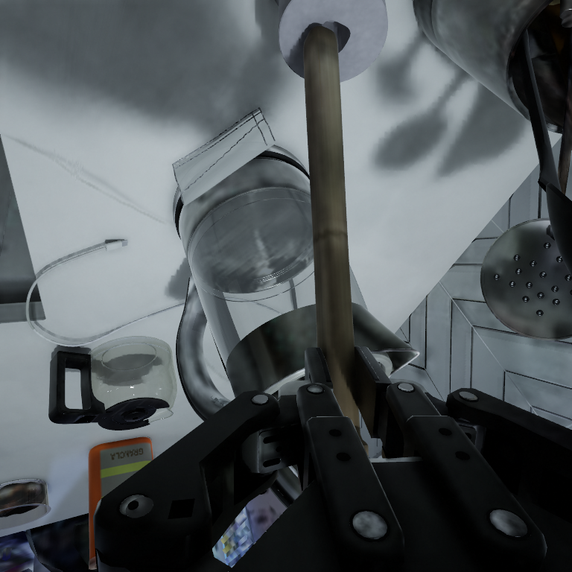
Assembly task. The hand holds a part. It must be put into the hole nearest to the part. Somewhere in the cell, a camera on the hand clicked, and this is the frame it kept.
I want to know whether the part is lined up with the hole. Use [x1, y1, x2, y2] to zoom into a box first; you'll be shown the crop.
[250, 0, 420, 170]
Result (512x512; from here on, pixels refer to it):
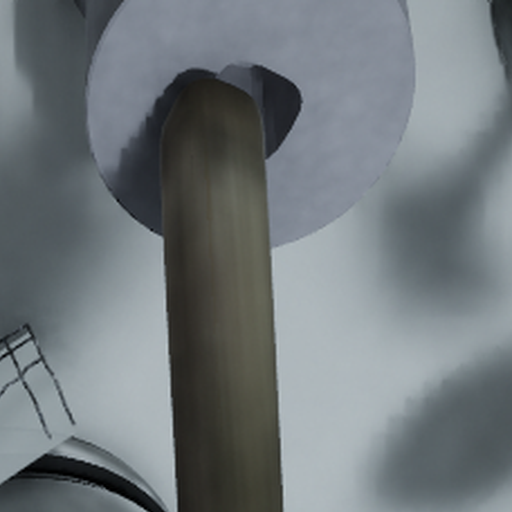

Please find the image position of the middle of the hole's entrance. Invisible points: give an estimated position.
(247, 114)

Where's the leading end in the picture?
(210, 115)

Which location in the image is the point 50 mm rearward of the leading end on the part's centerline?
(218, 301)

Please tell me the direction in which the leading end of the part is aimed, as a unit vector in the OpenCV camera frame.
[0.00, -0.94, 0.35]

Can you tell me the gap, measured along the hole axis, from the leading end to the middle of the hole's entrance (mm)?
3.8 mm

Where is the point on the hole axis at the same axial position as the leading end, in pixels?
(248, 126)

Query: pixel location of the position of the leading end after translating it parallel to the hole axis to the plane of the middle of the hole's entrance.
(209, 103)

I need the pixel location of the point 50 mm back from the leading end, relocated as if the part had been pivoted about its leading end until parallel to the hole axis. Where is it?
(219, 296)

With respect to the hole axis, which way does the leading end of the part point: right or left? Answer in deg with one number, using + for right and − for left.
0

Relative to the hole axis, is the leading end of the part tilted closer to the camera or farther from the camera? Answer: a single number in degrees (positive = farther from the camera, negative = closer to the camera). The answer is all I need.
-1

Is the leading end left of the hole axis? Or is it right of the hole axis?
left

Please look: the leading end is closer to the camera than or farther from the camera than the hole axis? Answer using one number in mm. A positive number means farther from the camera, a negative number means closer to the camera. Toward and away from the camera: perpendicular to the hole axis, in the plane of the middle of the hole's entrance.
-3.5

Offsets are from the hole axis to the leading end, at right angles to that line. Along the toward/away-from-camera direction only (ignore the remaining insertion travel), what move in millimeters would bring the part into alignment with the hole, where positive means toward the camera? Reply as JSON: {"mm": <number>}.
{"mm": -3.5}
